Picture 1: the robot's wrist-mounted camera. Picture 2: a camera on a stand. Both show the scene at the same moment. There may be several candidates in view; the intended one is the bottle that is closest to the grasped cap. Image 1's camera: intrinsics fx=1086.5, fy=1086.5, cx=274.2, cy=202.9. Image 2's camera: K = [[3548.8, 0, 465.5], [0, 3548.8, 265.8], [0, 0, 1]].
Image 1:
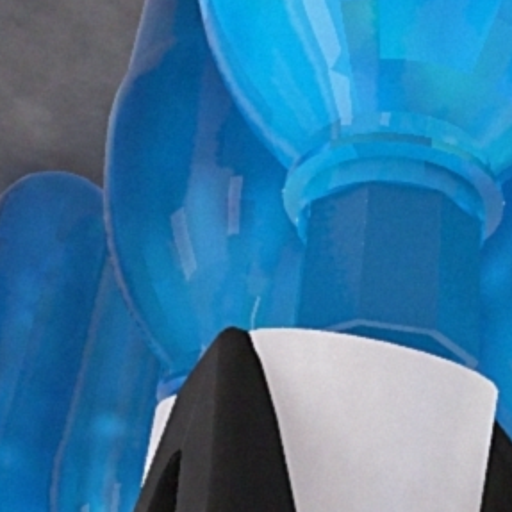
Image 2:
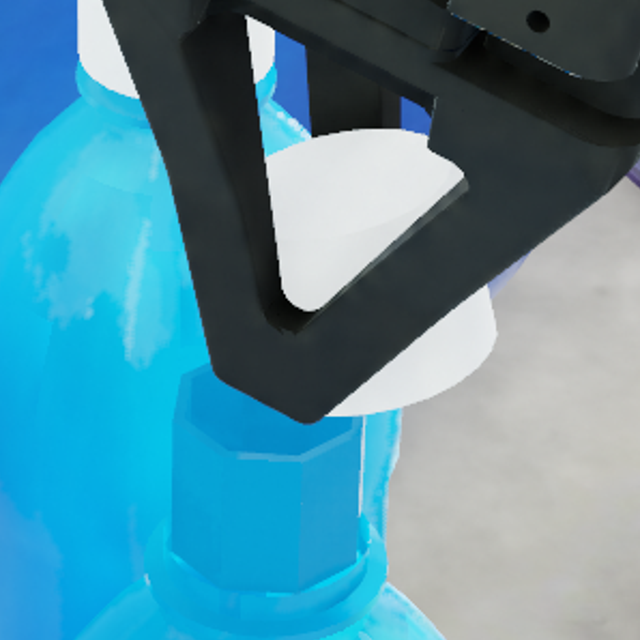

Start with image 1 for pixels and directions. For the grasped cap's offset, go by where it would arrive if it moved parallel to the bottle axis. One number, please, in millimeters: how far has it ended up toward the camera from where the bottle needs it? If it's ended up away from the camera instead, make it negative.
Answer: +13.2 mm
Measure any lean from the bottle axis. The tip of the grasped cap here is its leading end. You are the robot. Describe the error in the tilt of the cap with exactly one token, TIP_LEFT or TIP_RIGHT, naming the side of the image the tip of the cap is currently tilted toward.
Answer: TIP_RIGHT
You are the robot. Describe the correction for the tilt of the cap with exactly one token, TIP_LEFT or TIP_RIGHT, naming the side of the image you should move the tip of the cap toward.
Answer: TIP_LEFT
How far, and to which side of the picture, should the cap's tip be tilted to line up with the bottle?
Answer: 6.7° to the left
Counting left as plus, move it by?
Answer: -1.7 mm
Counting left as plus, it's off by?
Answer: 1.7 mm
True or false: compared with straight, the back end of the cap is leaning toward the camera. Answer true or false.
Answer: false
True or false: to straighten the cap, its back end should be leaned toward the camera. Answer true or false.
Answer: true
